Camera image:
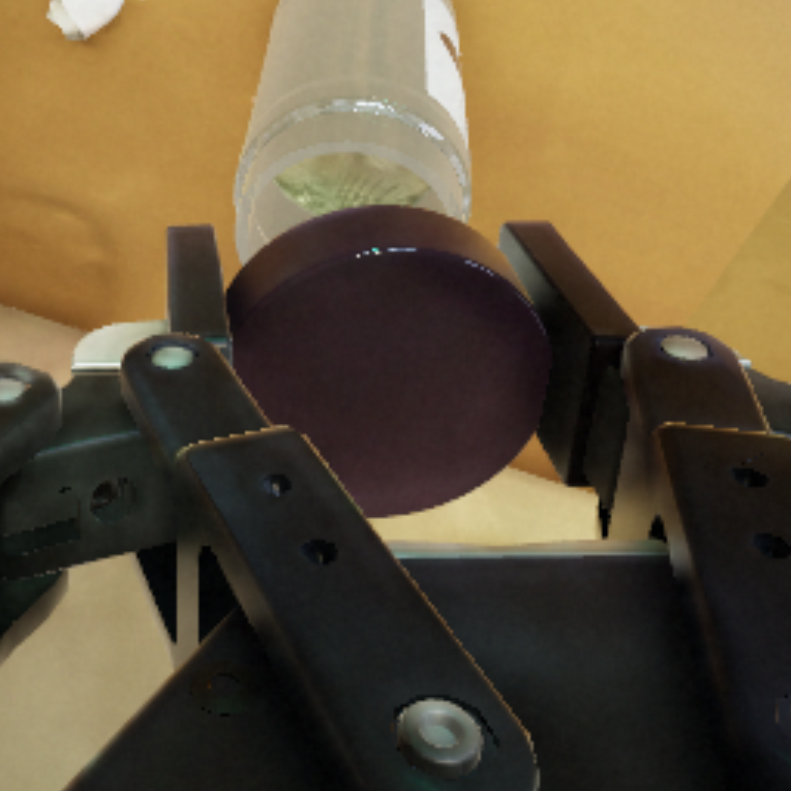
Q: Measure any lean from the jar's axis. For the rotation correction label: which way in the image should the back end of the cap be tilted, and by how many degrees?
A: Left, 10.9°
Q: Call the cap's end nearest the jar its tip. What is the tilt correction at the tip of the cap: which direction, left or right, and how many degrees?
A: Right, 10.9°
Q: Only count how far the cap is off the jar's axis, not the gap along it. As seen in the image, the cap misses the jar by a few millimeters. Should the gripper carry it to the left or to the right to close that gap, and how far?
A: To the left, 4.0 mm
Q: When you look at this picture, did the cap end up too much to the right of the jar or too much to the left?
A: right
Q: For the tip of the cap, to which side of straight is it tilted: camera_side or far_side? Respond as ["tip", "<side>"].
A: ["tip", "far_side"]
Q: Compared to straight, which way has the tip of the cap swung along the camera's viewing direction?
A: Away from the camera
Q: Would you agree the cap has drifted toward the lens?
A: Yes
